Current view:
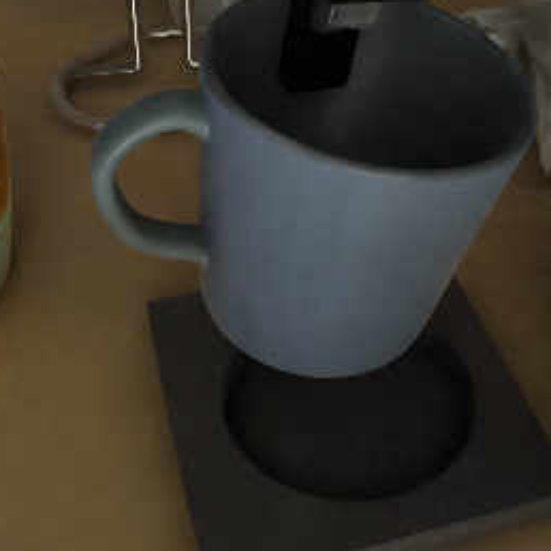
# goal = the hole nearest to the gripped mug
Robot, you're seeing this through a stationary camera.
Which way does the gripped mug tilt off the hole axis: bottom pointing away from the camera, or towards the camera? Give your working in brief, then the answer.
Bottom at [315, 282]
50 mm back along its center line: [345, 171]
If it were straight, that would be at [321, 158]
The difference has a component of 10.0 px towards the camera
At about 1.87 px/mm, that's 10.0 / 1.87 = 5.3 mm
Its back end leans asin(5.3 / 50) = 6° that way, so its bottom points away from the camera
=> away
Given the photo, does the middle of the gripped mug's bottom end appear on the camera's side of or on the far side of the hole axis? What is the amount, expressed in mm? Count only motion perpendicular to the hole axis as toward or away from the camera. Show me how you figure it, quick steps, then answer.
Bottom at [315, 282], hole at [349, 390]
Gap along the axis ≈ 20.5 mm
Pushed straight in, it lands at [314, 325]
Its miss has a component of 63.7 px away from the camera
Scale that way ≈ 2.16 px/mm
Offset = 63.7 / 2.16 = 29.5 mm
=> far side, 29.5 mm
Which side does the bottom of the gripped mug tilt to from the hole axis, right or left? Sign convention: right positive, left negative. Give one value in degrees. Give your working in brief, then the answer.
Bottom at [315, 282]
50 mm back along its center line: [345, 171]
If it were straight, that would be at [321, 158]
The difference has a component of 25.0 px right
At about 3.45 px/mm, that's 25.0 / 3.45 = 7.2 mm
Its back end leans asin(7.2 / 50) = 8° that way, so its bottom points left
=> -8
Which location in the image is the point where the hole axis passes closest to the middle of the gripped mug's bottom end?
[353, 348]
